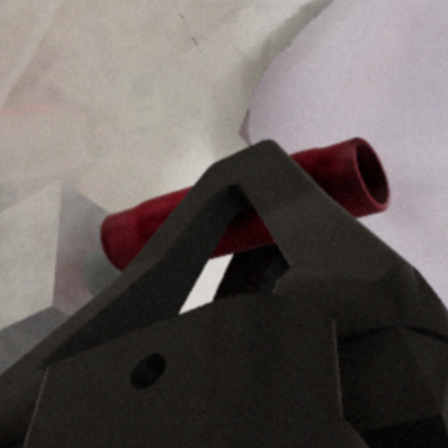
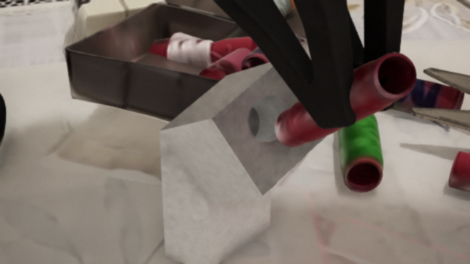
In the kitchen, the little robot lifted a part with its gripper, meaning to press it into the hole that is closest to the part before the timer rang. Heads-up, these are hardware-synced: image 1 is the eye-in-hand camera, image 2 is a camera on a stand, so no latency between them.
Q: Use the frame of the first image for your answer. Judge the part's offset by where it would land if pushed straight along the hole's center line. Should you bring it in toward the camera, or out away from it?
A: In toward the camera
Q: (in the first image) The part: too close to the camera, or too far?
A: Too far
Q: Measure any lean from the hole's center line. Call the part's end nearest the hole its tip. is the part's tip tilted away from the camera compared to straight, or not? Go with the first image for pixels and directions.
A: yes
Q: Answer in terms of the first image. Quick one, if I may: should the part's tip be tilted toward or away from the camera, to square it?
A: Toward
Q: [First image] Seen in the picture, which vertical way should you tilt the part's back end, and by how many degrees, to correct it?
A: Up, 8°
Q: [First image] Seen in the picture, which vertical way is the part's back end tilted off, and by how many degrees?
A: Down, 8°
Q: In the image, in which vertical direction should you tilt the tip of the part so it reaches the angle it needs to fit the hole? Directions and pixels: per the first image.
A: Down
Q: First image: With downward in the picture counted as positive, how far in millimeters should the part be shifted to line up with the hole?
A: +6 mm
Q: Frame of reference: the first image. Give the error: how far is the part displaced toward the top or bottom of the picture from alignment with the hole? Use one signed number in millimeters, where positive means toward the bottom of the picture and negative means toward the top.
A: -6 mm
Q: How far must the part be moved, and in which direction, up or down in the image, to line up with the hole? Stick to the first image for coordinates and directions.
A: 6 mm down
